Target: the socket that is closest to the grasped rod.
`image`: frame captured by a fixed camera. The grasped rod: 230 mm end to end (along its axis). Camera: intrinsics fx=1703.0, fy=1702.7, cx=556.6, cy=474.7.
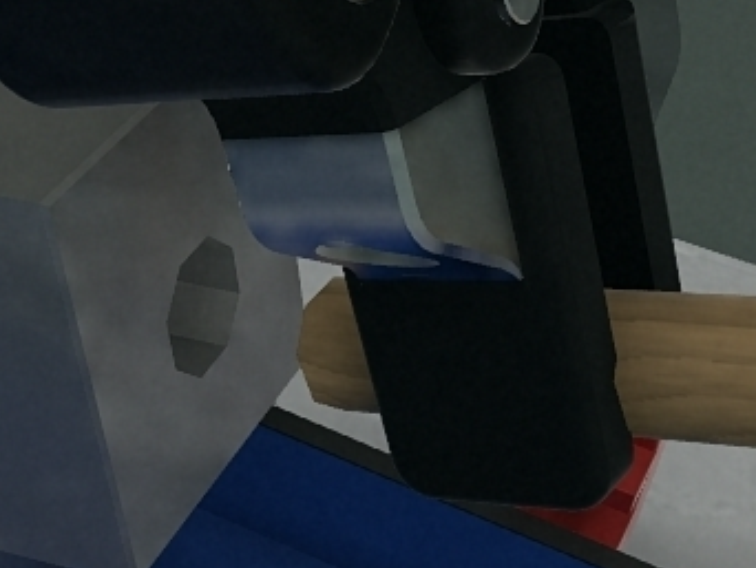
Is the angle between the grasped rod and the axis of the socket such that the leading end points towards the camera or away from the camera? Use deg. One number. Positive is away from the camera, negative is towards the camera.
13
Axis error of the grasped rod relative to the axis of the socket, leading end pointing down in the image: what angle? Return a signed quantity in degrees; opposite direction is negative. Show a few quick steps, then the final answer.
Leading end at [332, 343]
30 mm back along its center line: [611, 363]
If it were straight, that would be at [632, 406]
The difference has a component of 37.8 px up in the image
At about 11.24 px/mm, that's 37.8 / 11.24 = 3.4 mm
Its rear end leans asin(3.4 / 30) = 7° that way, so its leading end points down in the image
Answer: 7
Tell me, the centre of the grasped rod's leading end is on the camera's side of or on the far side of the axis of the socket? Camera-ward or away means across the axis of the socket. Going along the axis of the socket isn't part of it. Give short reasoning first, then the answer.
Leading end at [332, 343], socket at [204, 307]
Gap along the axis ≈ 12.3 mm
Pushed straight in, it lands at [217, 319]
Its miss has a component of 14.7 px away from the camera
Scale that way ≈ 4.83 px/mm
Offset = 14.7 / 4.83 = 3.0 mm
Answer: Far side
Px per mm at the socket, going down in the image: 10.5
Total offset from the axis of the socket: 3.2 mm
